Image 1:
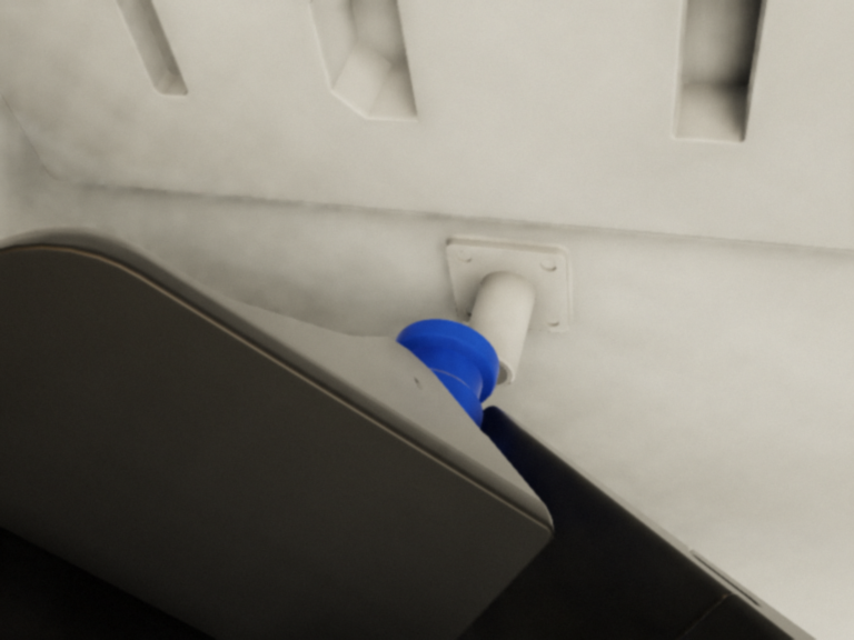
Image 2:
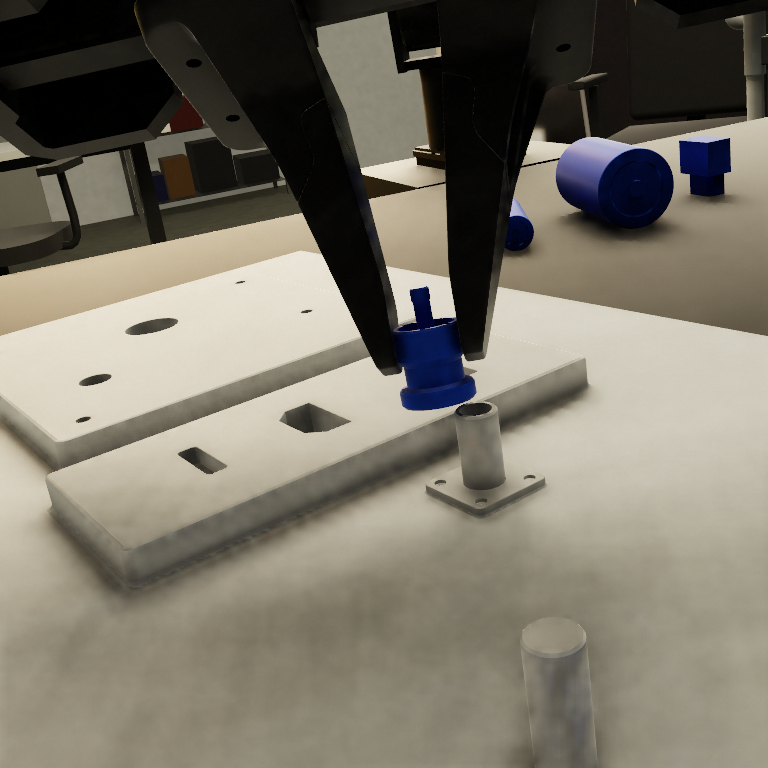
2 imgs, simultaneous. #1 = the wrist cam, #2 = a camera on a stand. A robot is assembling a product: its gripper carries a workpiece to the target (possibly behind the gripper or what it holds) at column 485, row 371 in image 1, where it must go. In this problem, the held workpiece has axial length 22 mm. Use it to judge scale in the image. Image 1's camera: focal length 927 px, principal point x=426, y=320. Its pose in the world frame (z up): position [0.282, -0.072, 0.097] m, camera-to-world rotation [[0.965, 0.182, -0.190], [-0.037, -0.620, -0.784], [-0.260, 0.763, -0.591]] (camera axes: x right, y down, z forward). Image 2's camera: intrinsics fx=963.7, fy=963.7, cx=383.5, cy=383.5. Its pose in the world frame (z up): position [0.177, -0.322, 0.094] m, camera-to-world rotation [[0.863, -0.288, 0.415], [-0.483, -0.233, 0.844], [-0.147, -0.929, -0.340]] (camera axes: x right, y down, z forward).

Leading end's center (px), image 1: x=446, y=357
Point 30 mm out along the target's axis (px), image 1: x=429, y=572
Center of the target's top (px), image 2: x=475, y=409
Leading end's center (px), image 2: x=439, y=400
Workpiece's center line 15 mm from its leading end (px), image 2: x=425, y=324
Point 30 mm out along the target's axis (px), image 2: x=456, y=255
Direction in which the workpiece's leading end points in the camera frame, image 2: [0.19, 0.96, 0.19]
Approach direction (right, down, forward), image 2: [0.15, 0.93, 0.34]
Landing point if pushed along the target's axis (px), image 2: x=441, y=410
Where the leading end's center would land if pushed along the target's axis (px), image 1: x=450, y=345
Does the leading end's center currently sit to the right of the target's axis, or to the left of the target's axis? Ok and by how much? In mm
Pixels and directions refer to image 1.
Left, 5.6 mm
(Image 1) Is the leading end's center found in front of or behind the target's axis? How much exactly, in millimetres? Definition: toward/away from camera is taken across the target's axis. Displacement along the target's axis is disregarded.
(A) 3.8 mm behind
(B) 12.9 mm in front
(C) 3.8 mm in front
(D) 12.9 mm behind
C
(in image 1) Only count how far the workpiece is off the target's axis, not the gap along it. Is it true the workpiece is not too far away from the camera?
Yes
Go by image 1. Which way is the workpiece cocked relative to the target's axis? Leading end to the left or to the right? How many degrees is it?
0°
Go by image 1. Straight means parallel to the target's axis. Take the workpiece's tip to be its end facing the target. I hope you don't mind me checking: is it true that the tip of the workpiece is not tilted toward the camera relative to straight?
Yes
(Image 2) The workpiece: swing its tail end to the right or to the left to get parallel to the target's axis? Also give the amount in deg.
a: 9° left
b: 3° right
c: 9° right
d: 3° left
b
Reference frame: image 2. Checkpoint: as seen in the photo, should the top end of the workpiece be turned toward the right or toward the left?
right
